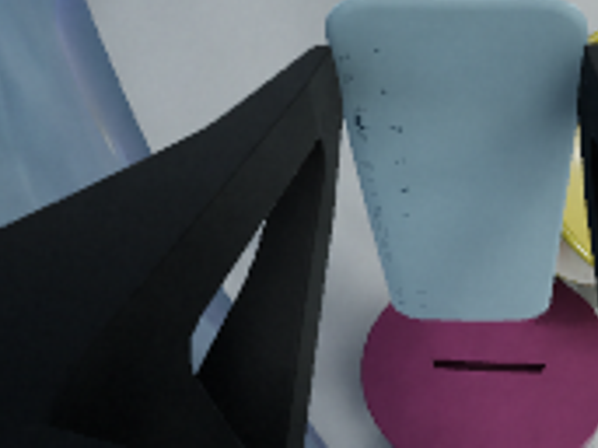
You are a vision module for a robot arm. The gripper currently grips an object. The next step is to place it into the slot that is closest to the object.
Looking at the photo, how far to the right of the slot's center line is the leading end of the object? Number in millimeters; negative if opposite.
-3.4

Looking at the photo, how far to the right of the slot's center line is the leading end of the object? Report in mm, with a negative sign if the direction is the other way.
-3.4

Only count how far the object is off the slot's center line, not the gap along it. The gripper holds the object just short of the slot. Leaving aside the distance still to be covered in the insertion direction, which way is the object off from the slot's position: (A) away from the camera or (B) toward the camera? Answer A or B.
B

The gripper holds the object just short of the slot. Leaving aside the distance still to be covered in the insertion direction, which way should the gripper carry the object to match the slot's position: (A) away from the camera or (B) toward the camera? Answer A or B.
A

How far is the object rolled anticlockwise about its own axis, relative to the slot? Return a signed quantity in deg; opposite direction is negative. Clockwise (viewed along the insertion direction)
3.6

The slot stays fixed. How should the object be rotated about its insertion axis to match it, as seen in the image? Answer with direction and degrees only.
clockwise 3.6 degrees
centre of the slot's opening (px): (488, 366)
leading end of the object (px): (471, 319)
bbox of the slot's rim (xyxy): [430, 358, 544, 373]
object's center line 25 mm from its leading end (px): (469, 282)
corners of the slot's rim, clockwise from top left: (431, 358), (544, 363), (544, 373), (430, 367)
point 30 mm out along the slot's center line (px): (485, 341)

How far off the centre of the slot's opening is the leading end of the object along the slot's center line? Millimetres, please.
Hard to tell from this far: probably 82 to 112 mm. A closer look would help.
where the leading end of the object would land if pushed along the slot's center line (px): (482, 401)
